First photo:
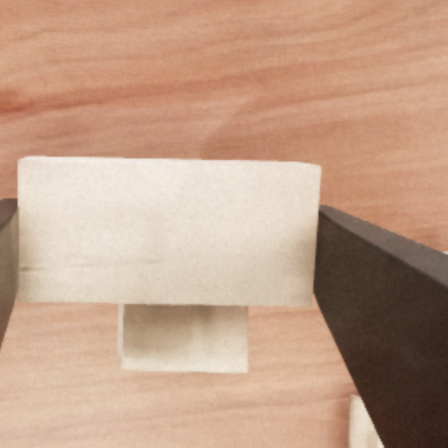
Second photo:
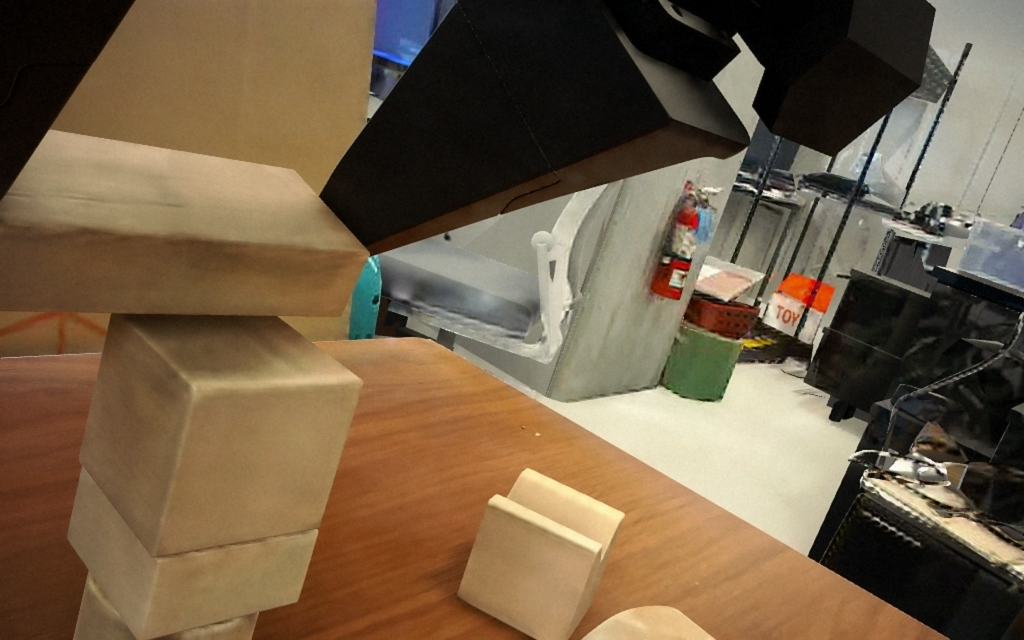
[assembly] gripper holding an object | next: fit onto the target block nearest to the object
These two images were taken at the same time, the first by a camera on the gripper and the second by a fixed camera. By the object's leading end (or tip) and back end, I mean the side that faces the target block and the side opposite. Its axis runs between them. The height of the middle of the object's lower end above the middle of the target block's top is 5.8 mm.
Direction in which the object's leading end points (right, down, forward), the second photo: [-0.46, 0.80, 0.39]
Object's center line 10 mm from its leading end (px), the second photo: (171, 212)
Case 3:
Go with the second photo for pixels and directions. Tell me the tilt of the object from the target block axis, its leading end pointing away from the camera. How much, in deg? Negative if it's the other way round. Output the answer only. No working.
+12
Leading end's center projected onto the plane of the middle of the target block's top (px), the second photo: (145, 295)
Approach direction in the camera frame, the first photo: [-0.02, 0.12, 0.99]
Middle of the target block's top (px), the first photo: (185, 308)
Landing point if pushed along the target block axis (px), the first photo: (158, 224)
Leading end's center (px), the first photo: (161, 222)
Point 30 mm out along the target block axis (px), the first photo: (213, 325)
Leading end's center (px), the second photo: (152, 263)
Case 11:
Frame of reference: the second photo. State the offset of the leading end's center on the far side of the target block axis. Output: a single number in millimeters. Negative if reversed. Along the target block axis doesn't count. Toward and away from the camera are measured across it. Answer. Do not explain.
+13
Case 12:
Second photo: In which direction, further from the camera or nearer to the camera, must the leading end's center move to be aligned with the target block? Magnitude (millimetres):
13 mm nearer
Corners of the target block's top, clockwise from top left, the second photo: (106, 304), (271, 310), (368, 381), (197, 388)
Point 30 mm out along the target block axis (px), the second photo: (286, 163)
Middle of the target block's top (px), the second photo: (239, 343)
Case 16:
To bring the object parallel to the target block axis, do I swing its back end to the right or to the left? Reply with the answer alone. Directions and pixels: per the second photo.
Left
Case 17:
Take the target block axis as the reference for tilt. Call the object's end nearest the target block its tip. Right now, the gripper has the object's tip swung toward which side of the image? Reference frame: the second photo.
Left
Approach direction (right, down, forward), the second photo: [-0.31, 0.92, 0.24]
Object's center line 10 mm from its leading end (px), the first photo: (166, 231)
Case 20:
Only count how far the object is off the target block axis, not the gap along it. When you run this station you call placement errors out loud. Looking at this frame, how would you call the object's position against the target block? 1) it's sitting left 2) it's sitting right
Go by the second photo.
1
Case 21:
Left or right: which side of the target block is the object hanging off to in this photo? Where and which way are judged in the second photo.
left
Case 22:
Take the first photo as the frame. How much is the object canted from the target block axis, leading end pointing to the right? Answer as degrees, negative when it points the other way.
+1
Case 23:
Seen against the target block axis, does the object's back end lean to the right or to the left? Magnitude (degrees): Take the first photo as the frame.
1 degree left
